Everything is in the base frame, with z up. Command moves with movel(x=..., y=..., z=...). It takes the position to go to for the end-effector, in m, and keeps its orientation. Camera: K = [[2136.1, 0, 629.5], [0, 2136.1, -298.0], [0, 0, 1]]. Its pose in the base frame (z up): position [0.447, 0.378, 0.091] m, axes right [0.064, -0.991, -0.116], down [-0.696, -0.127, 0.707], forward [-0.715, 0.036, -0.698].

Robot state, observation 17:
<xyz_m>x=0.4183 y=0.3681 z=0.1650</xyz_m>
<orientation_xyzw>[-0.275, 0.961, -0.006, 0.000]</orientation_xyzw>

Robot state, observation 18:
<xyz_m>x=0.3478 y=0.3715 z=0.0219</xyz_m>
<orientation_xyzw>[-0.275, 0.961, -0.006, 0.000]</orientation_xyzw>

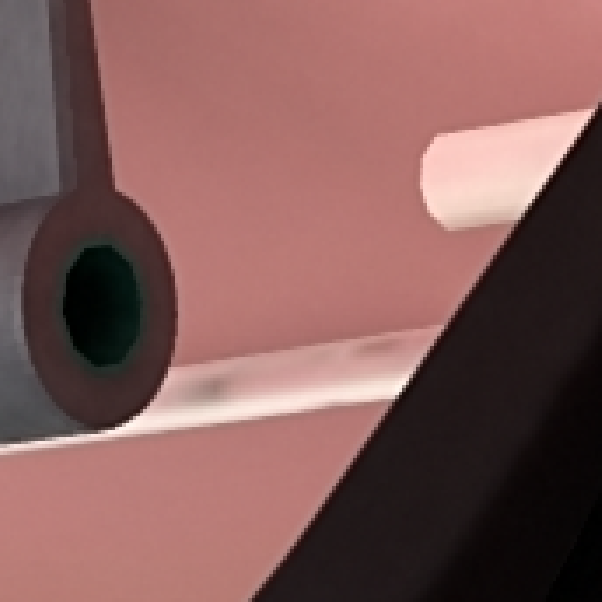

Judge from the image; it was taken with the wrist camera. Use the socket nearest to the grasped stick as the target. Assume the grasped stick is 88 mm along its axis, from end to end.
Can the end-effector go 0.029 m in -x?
movel(x=0.3188, y=0.3715, z=0.0219)
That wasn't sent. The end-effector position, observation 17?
x=0.4183 y=0.3681 z=0.1650
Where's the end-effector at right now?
x=0.3478 y=0.3715 z=0.0219
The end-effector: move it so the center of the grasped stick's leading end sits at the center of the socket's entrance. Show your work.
Now at x=0.3478 y=0.3715 z=0.0219
Move by x=-0.0127 y=0.0208 z=0.0043
x: 0.3478 - 0.0127 = 0.3351
y: 0.3715 + 0.0208 = 0.3923
z: 0.0219 + 0.0043 = 0.0262
Answer: movel(x=0.3351, y=0.3923, z=0.0262)
